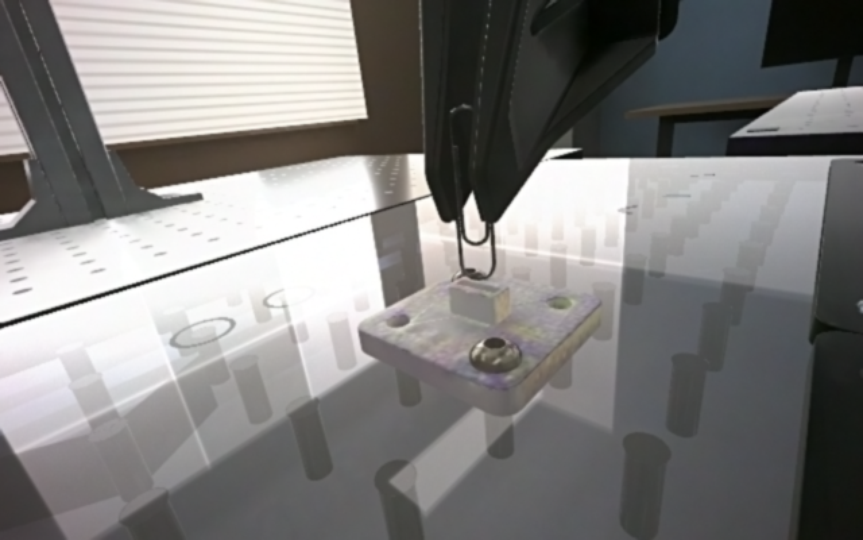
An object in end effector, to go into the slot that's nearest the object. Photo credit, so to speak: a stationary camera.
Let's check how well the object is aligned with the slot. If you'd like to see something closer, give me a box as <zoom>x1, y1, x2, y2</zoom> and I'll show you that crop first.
<zoom>410, 170, 570, 330</zoom>
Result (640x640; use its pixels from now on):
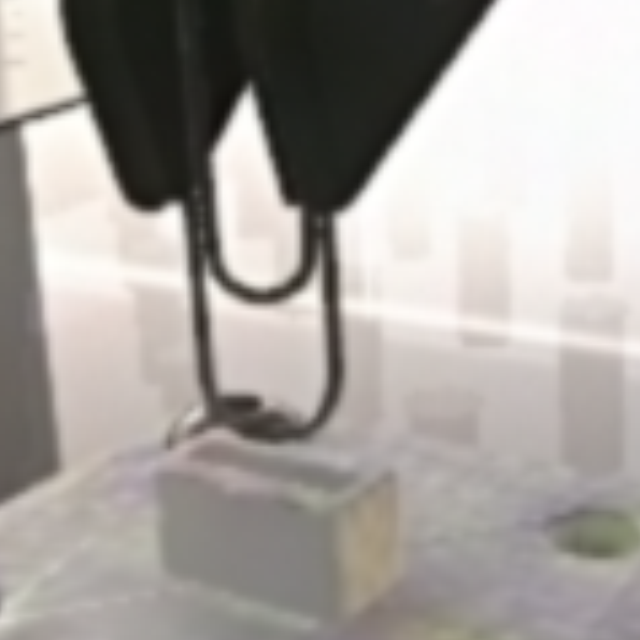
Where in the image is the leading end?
(275, 445)
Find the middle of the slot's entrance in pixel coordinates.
(269, 465)
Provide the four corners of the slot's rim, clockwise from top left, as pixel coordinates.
(184, 455), (210, 441), (360, 476), (334, 492)
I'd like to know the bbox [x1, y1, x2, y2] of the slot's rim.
[184, 441, 360, 492]
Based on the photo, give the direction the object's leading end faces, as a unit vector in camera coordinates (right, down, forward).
[0.11, 0.93, 0.35]
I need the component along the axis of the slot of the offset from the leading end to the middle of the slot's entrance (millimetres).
1 mm
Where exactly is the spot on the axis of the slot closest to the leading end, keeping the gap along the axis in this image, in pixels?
(268, 450)
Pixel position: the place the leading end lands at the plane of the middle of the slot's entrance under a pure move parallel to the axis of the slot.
(276, 460)
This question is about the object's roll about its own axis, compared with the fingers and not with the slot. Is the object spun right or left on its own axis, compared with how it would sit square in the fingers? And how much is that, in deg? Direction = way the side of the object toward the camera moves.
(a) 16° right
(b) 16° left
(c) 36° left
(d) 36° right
a
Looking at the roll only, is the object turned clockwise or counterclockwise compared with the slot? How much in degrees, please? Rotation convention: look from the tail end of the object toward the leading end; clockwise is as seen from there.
Counterclockwise, 30°
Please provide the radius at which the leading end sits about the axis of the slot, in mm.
1 mm
